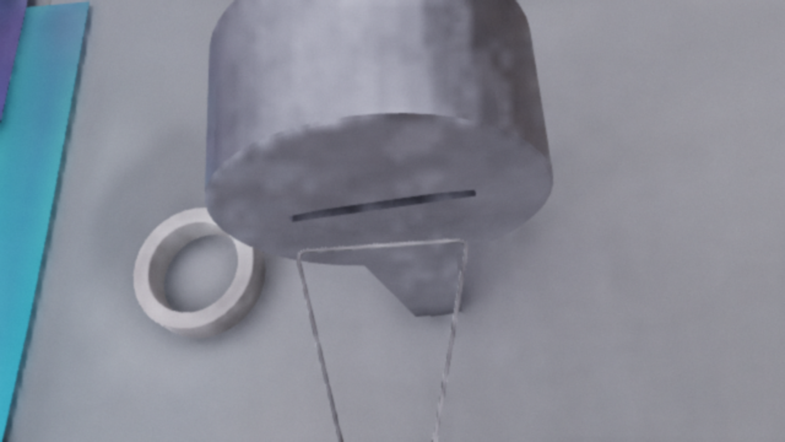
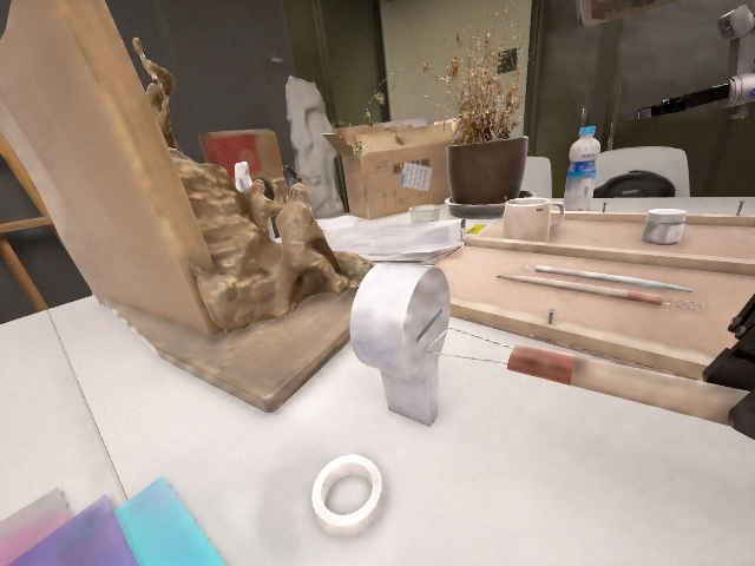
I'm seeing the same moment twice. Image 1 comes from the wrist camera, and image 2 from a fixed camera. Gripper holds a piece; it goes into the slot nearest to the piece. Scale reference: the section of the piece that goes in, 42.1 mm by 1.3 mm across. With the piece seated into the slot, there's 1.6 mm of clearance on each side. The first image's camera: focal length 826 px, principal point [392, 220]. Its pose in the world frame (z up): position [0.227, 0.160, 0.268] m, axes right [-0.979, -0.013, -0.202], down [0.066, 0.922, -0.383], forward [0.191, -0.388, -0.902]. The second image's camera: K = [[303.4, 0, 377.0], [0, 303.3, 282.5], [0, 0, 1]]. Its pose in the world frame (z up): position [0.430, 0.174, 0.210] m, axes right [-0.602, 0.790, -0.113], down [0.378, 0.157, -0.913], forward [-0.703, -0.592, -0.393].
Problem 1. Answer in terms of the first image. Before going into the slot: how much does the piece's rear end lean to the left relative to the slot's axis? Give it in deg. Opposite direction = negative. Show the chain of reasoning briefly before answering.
Leading end at [381, 243]
30 mm back along its center line: [387, 363]
If it were straight, that would be at [389, 363]
The difference has a component of 2.2 px to the left
At about 4.35 px/mm, that's 2.2 / 4.35 = 0.5 mm
Its rear end leans asin(0.5 / 30) = 1° that way, so its leading end points to the right
So: 1
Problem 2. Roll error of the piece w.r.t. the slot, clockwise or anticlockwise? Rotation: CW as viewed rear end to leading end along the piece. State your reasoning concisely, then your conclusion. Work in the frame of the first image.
Across its leading end, its midline runs from [298, 248] to [465, 237]
Matched to the slot, that would run from [301, 253] to [464, 233]
So it's rolled about 8° clockwise
So: Clockwise
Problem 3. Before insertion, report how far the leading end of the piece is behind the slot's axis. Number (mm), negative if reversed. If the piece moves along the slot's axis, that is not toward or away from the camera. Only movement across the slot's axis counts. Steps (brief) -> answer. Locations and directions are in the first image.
The first image: leading end at [381, 243], slot at [380, 205]
The second image: leading end at [437, 338], slot at [430, 324]
Let g be the gap along the axis, d the offset away from the first image's camera, and s the offset to the right in the first image
s ≈ -0.3 mm
In the first image it looks 9.2 mm out along the axis: 0.91 g + 0.42 d = 9.2
In the second image it looks 9.0 mm across the axis (down is positive): 0.92 d - 0.39 s = 9.0
Solving: g = 5.7 mm, d = 9.7 mm
So: 9.7
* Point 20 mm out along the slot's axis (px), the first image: [385, 285]
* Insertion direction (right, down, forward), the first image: [-0.06, -0.91, 0.40]
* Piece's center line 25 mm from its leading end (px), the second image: [472, 346]
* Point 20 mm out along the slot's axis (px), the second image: [457, 329]
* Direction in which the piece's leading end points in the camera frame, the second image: [-0.83, -0.12, 0.55]
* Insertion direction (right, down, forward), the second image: [-0.83, -0.13, 0.54]
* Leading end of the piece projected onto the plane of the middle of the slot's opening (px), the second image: [429, 336]
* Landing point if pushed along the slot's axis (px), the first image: [380, 221]
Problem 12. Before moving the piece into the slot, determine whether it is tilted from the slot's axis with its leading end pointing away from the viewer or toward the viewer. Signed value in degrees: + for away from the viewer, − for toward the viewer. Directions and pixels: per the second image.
1
